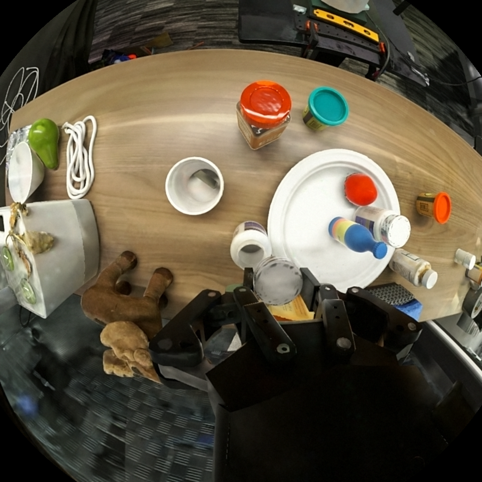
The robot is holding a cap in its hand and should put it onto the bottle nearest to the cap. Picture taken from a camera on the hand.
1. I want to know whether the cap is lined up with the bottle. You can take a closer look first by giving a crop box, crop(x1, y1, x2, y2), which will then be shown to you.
crop(210, 210, 330, 330)
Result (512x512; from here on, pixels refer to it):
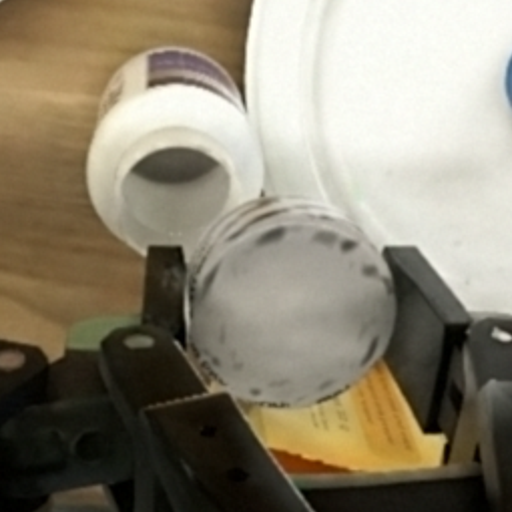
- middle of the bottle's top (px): [177, 204]
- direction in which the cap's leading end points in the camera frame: [0.02, -0.19, 0.98]
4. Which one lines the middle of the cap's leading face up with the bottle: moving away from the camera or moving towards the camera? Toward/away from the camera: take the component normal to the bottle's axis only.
towards
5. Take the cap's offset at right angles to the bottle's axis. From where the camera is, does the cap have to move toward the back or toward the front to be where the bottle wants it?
front
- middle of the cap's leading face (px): [281, 284]
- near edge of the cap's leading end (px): [264, 193]
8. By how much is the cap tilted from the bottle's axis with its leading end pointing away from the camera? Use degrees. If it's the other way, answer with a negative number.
5
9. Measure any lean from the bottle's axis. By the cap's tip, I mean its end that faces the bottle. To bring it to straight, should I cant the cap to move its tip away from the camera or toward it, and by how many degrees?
Tip toward the camera, 5°
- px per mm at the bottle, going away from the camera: 4.0
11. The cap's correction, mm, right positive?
-19 mm
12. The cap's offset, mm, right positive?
19 mm
